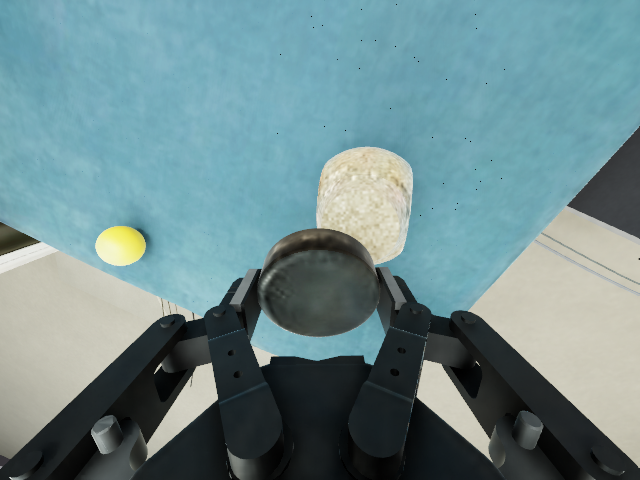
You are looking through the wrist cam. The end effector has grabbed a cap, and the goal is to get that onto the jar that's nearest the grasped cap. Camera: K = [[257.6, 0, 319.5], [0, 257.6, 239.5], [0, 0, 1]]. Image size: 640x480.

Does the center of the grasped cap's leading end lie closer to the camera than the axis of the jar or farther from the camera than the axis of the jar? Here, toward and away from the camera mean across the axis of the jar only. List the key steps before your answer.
Leading end at (318,275), jar at (359,229)
Gap along the axis ≈ 41.1 mm
Pushed straight on, it lands at (330,246)
Its miss has a component of 24.5 px farther from the camera
Scale that way ≈ 1.27 px/mm
Offset = 24.5 / 1.27 = 19.3 mm
Answer: Farther

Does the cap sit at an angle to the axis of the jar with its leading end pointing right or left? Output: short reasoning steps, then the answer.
Leading end at (318,275)
10 mm back along its center line: (318,287)
If it were straight, that would be at (314,285)
The difference has a component of 4.3 px right
At about 1.79 px/mm, that's 4.3 / 1.79 = 2.4 mm
Its rear end leans asin(2.4 / 10) = 14° that way, so its leading end points left
Answer: Left

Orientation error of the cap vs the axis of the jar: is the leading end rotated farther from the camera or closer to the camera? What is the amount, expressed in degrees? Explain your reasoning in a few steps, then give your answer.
If it were straight, the cap would be seen about 35° from end-on
It's seen about 41° from end-on
Its rear end leans 41 - 35 = 6° farther from the camera, so its leading end points closer to the camera
Answer: 6° closer

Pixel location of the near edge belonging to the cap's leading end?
(333,229)

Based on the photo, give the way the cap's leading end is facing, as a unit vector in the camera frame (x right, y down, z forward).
[0.00, -0.55, 0.84]

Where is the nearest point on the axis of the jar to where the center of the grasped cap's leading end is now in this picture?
(353,256)

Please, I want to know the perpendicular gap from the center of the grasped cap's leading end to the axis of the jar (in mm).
24.7
